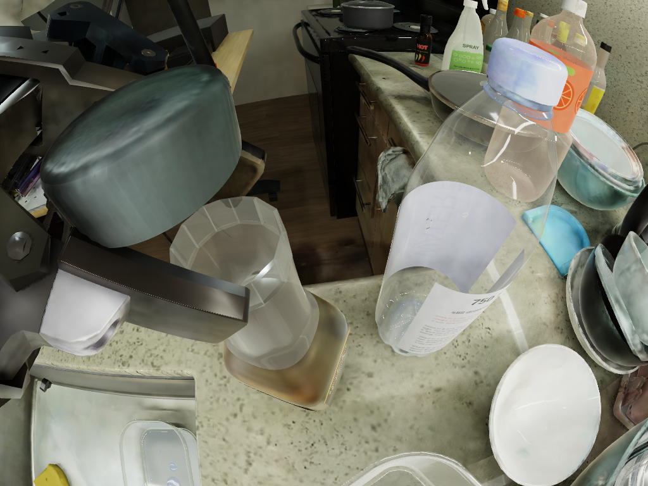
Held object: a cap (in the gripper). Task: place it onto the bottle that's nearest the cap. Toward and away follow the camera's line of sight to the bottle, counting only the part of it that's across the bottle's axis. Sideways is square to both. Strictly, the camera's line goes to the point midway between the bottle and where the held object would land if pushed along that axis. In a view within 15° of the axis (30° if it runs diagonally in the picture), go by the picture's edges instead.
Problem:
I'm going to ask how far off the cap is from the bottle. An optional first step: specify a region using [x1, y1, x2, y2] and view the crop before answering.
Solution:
[80, 10, 400, 330]
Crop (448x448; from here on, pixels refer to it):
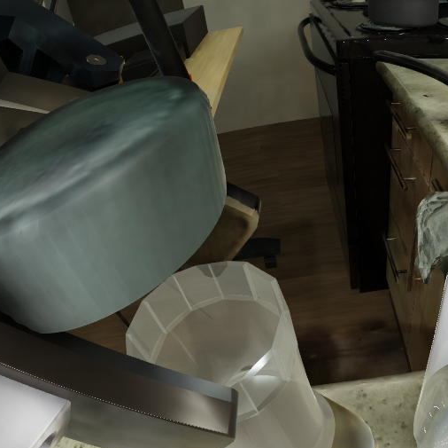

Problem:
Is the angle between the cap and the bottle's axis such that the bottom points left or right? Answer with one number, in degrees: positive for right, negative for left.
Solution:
-1

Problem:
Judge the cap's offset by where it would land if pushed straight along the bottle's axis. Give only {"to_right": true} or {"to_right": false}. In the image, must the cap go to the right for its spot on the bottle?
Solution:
{"to_right": true}

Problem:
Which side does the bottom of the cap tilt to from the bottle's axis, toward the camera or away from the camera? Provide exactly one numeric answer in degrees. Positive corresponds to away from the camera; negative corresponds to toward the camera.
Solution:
2

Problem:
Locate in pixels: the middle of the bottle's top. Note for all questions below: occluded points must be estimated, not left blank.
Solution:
(201, 323)

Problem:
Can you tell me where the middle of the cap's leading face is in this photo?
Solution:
(100, 223)

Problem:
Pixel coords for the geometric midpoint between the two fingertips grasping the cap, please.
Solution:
(233, 323)

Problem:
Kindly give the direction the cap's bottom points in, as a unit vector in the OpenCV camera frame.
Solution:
[0.02, 0.58, 0.82]

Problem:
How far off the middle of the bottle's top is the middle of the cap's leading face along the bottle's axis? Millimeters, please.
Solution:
29.2 mm

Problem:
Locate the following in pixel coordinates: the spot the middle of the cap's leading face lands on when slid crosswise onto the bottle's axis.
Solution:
(143, 206)

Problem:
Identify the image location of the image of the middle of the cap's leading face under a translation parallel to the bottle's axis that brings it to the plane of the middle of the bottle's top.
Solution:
(168, 334)
